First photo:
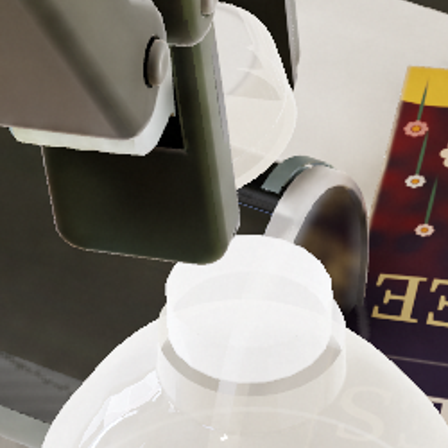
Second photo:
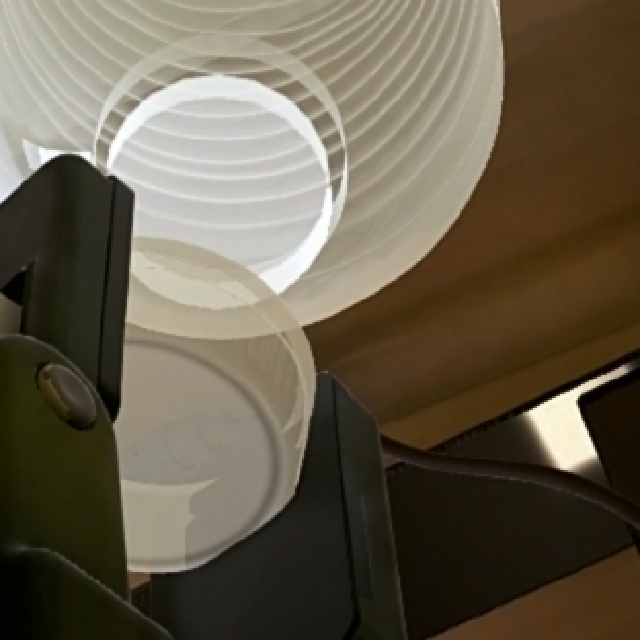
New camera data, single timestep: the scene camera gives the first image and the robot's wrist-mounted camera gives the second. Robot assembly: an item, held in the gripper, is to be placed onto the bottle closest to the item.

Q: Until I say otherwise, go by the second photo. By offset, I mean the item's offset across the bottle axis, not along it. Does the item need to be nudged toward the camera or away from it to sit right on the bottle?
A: Toward it
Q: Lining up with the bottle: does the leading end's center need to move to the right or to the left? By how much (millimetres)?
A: right, 5 mm
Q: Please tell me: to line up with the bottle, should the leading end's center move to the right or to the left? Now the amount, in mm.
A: right, 5 mm
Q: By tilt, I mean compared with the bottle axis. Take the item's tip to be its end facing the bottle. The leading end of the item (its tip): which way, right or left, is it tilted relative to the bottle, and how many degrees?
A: Right, 4.7°
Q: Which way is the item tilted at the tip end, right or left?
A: Right
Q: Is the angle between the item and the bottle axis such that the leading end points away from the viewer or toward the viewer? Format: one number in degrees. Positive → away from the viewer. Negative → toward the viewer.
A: -12.1
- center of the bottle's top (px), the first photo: [248, 289]
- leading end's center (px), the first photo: [188, 133]
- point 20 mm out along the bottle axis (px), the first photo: [247, 172]
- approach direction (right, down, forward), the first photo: [0.06, 0.78, 0.62]
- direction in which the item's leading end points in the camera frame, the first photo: [0.28, 0.75, 0.60]
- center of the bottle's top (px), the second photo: [216, 204]
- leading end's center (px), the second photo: [152, 370]
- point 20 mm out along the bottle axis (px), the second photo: [214, 288]
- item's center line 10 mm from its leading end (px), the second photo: [137, 444]
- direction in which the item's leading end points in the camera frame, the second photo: [0.17, -0.51, 0.85]
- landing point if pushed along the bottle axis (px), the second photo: [162, 257]
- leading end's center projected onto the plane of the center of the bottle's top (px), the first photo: [193, 280]
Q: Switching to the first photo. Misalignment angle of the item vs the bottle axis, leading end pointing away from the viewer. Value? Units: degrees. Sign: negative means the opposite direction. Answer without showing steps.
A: 1.0
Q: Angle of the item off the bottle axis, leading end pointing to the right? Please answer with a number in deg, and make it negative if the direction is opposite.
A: 12.9
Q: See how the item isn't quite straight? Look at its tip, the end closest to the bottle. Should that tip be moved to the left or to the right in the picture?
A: Left
